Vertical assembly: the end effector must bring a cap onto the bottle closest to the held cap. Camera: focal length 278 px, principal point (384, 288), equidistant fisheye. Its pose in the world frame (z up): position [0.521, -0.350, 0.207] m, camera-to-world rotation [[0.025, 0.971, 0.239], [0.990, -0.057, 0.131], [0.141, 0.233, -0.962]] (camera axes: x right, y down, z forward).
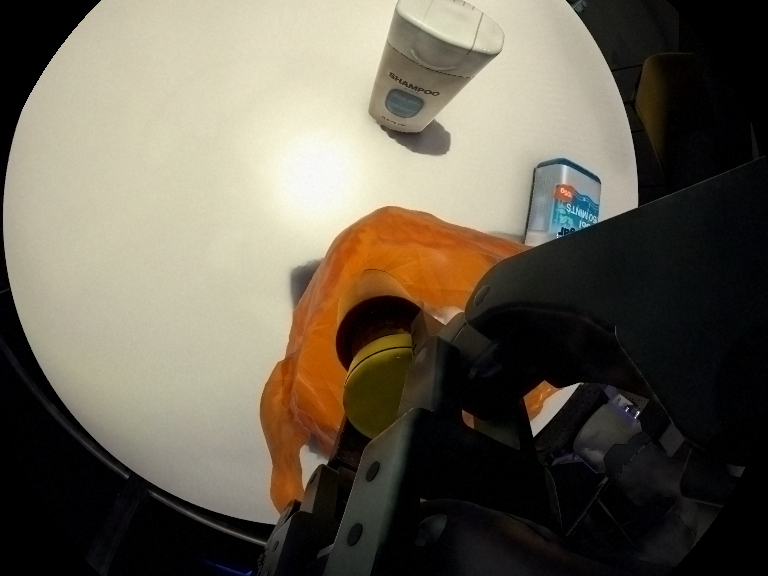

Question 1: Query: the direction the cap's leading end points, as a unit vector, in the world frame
[-0.01, 0.14, -0.99]
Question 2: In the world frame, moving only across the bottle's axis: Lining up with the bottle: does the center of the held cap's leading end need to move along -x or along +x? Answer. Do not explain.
+x
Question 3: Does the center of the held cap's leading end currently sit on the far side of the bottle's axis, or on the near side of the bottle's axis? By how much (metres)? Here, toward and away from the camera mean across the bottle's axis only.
Near side, 0.0020 m
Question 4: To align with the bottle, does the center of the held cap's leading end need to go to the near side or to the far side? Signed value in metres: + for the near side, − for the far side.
-0.0020
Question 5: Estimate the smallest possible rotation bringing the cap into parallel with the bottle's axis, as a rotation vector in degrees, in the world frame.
[-8, -1, 0]
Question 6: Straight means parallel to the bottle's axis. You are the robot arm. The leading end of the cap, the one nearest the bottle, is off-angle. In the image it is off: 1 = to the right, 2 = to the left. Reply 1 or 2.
1
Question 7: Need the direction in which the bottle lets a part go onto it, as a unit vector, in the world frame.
[0.00, 0.00, -1.00]
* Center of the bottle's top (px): (394, 368)
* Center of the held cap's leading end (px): (400, 382)
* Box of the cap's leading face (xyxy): [347, 334, 453, 420]
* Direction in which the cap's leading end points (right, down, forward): [0.00, -0.25, 0.97]
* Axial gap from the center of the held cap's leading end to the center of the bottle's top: 0.0136 m
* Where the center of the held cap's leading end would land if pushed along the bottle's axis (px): (394, 364)
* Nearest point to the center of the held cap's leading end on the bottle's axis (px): (400, 386)
